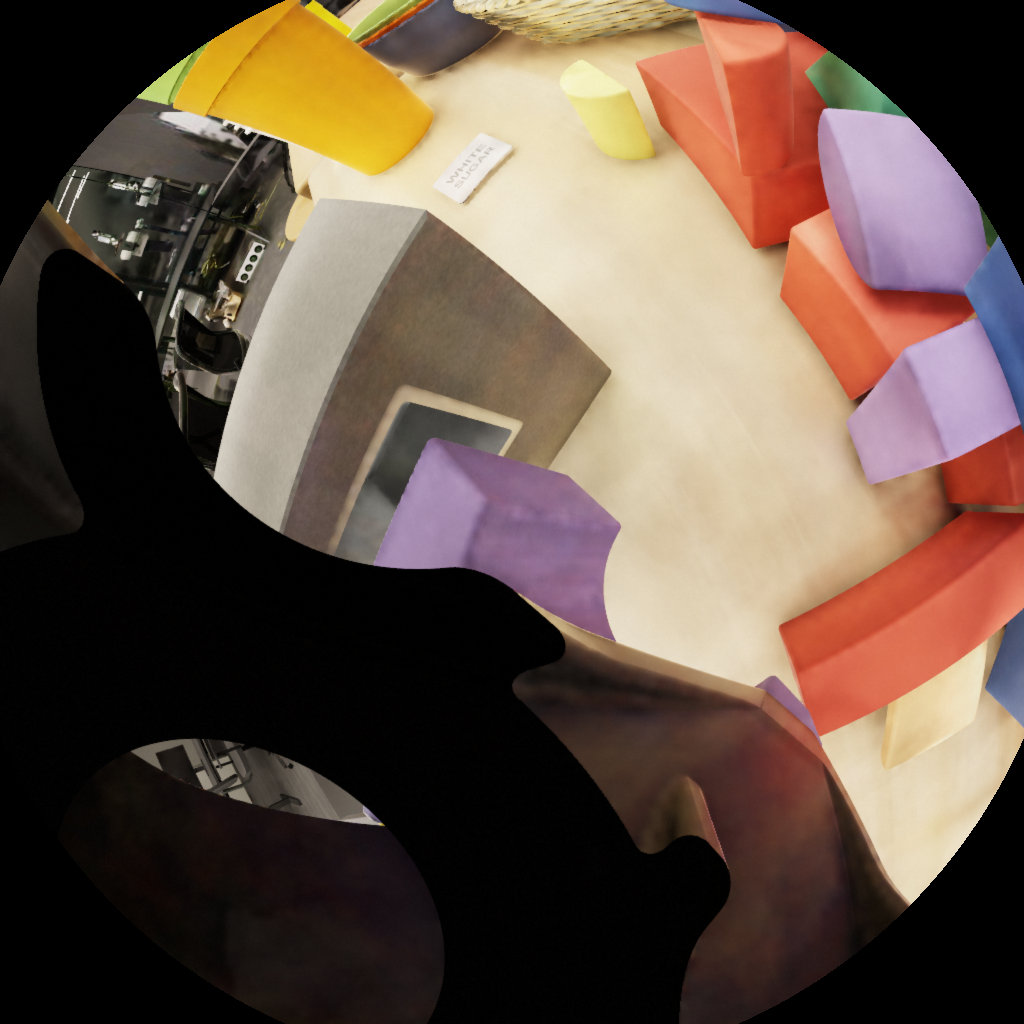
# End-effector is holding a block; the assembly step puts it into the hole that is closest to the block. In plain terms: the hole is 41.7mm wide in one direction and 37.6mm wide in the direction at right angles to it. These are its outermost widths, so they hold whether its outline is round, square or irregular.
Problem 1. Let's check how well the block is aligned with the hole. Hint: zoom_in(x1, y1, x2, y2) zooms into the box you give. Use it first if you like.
zoom_in(190, 300, 580, 690)
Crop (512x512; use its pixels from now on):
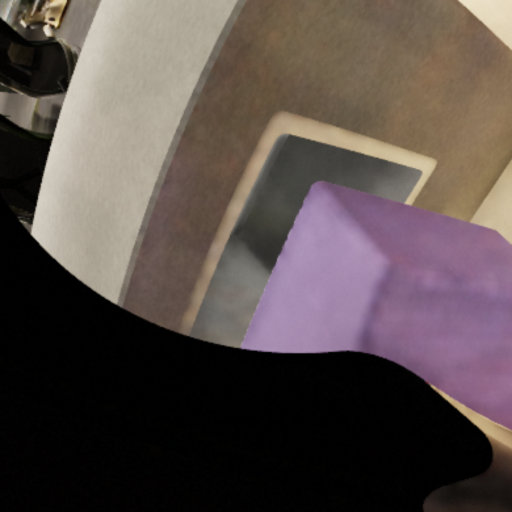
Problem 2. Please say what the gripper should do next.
Tilt the block's rear end 7.7° right and 14.7° farther from the camera, pivoting on its leading end. Roll it 2.6° clockwise, as seen from its rear end. Move the block 2 mm farther from the camera. Then guide it straight in.
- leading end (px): [358, 313]
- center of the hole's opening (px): [306, 258]
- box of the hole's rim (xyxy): [179, 131, 425, 359]
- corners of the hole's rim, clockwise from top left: [279, 131], [425, 170], [325, 333], [179, 359]
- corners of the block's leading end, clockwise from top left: [312, 174], [496, 226], [387, 395], [215, 402]
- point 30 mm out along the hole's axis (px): [426, 380]
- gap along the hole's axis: 15 mm
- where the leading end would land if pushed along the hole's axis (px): [302, 255]
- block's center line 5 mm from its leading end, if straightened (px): [379, 334]
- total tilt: 16.6°
